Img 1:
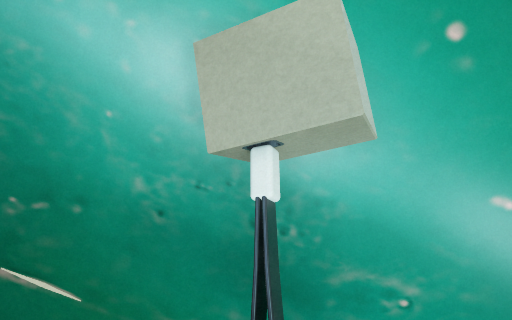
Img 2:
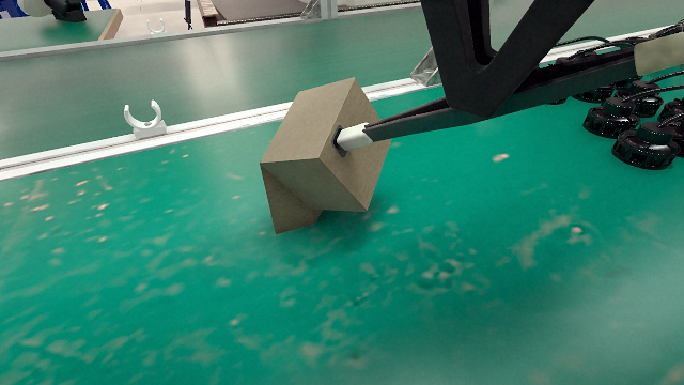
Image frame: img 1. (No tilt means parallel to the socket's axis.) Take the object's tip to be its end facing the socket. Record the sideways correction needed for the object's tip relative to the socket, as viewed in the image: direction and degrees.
Left, 8°

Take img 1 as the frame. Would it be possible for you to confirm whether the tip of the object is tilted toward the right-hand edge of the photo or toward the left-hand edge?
It is tilted toward the right-hand edge.

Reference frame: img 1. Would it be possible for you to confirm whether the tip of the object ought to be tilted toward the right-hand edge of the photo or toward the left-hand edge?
It ought to be tilted toward the left-hand edge.

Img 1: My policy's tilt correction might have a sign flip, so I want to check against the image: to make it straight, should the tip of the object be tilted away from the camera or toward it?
The tip should be tilted toward the camera.

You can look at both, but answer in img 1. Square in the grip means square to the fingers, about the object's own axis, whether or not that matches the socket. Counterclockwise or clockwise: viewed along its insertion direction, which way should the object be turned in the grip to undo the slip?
It should be turned clockwise in the grip.
